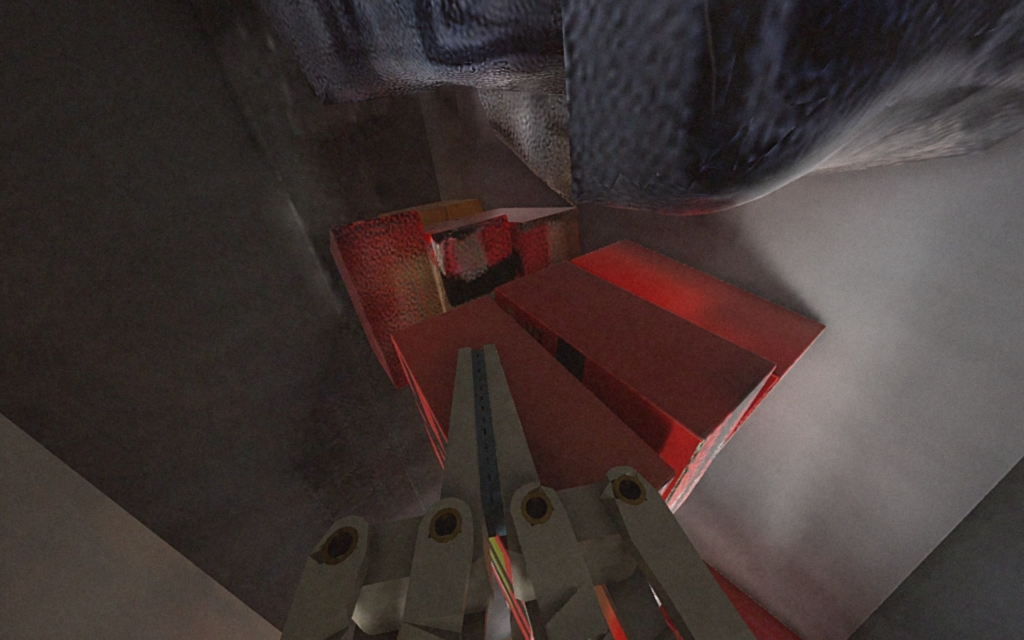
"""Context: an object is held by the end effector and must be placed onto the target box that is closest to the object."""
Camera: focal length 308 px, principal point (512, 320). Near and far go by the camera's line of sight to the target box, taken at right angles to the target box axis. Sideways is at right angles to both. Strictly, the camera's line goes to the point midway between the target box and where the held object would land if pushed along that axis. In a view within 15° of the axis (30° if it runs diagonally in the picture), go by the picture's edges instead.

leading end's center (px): (549, 430)
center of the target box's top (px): (559, 422)
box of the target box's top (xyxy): [493, 286, 705, 566]
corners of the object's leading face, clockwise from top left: (487, 294), (678, 471), (613, 569), (500, 414)
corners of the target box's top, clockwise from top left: (493, 286), (705, 441), (629, 566), (502, 415)
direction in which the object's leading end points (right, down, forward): [0.84, -0.37, 0.41]
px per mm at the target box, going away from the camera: 0.8
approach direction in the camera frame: [0.81, -0.37, 0.46]
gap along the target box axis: 5 mm
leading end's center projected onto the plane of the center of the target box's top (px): (556, 425)
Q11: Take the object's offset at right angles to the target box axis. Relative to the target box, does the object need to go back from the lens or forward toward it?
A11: Forward toward the lens, 6 mm.
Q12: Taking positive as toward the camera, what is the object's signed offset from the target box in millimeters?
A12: -6 mm
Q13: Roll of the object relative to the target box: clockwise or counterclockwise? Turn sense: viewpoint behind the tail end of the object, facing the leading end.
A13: clockwise
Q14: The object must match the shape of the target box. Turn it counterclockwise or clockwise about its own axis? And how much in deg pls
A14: counterclockwise, 2°
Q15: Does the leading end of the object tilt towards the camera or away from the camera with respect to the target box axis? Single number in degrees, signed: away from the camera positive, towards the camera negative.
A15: -3
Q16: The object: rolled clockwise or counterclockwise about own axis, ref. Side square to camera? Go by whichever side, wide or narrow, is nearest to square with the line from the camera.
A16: counterclockwise
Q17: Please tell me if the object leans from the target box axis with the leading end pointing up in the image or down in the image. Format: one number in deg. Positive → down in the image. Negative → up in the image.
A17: +2
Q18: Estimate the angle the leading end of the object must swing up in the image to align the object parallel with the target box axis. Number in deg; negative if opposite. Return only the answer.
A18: +2
